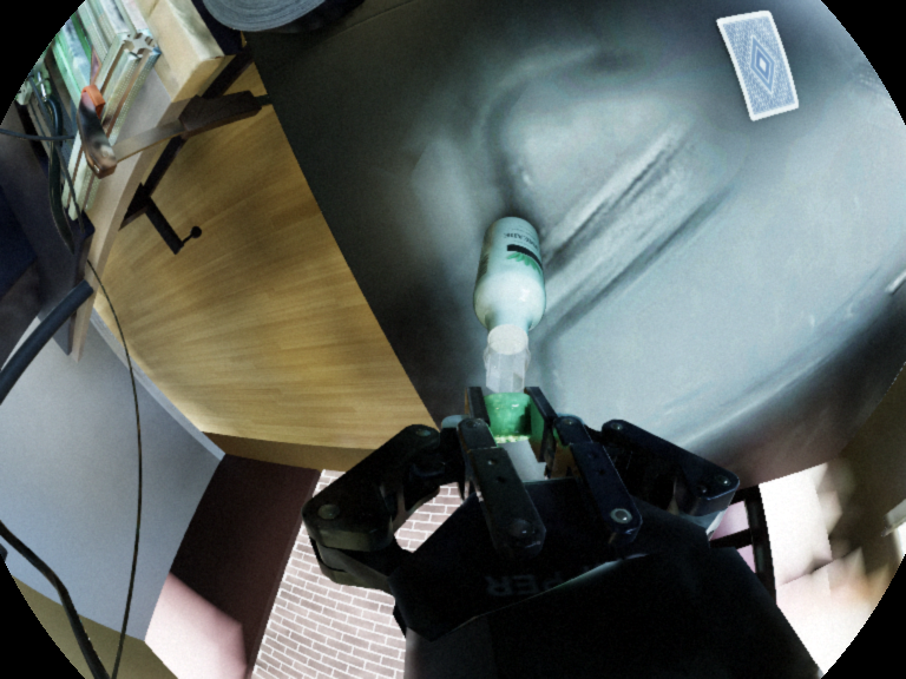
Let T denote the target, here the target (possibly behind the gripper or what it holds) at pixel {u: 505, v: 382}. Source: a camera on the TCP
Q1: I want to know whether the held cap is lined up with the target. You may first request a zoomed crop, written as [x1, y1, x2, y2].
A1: [440, 320, 570, 450]
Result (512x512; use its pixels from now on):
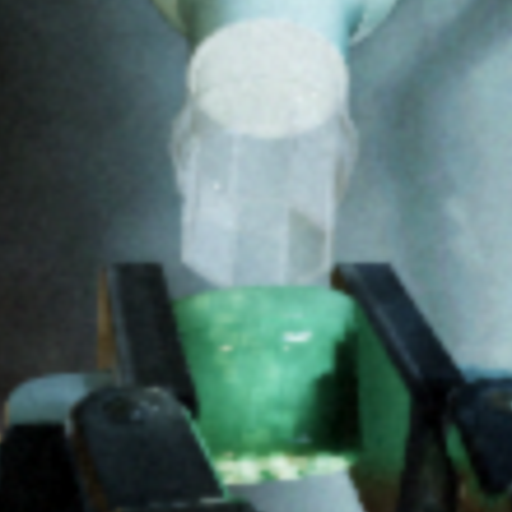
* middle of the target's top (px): [257, 245]
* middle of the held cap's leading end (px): [251, 311]
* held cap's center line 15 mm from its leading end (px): [258, 431]
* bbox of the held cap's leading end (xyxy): [147, 283, 353, 335]
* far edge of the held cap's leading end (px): [243, 335]
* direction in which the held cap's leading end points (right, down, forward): [-0.02, -0.91, 0.41]
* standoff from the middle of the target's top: 11.0 mm
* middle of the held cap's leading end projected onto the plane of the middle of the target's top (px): [255, 244]
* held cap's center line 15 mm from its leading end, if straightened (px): [243, 412]
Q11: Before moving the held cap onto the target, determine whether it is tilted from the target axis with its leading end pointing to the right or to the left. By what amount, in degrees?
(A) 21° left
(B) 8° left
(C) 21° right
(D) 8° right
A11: B
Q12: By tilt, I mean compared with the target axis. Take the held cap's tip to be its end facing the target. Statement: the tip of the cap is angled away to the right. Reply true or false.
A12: false
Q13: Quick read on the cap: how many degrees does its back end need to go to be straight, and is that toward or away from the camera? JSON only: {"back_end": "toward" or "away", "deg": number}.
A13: {"back_end": "toward", "deg": 24}
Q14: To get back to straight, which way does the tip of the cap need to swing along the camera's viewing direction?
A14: Away from the camera
